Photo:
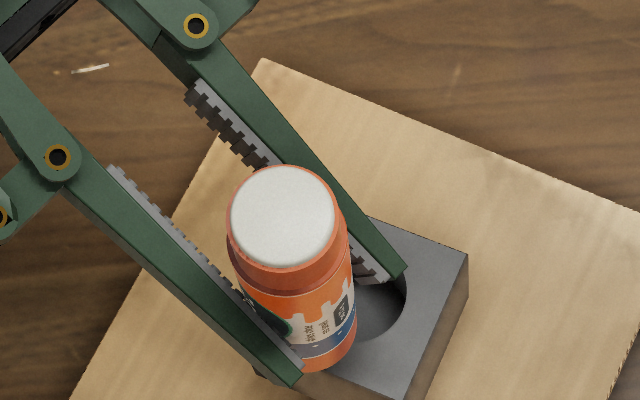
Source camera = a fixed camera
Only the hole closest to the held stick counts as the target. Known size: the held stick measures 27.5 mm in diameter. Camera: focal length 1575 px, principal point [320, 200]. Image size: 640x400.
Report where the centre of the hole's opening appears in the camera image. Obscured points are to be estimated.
[352, 291]
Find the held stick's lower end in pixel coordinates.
[307, 323]
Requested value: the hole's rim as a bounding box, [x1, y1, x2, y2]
[299, 240, 406, 342]
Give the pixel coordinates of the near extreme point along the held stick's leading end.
[319, 371]
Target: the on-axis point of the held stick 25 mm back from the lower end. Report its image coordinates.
[301, 299]
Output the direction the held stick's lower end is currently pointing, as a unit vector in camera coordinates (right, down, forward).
[0.05, 0.32, 0.94]
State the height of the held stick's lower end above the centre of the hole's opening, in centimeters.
1.4
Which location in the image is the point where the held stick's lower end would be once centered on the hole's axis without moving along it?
[349, 274]
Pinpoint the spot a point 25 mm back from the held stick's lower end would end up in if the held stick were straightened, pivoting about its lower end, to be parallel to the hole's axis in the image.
[297, 294]
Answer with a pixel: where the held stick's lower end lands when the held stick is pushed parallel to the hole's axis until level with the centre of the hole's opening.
[311, 339]
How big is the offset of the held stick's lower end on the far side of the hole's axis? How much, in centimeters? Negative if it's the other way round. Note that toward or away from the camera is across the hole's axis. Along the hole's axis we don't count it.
-1.1
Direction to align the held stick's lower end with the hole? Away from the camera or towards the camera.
away
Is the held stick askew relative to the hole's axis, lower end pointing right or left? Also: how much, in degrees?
1° left
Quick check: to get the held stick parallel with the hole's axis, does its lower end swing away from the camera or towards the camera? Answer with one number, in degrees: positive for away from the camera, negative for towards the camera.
-4
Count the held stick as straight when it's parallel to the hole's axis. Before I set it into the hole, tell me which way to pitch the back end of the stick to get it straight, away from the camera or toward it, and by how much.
Away from the camera by 4°
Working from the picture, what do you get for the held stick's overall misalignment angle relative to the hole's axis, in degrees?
4
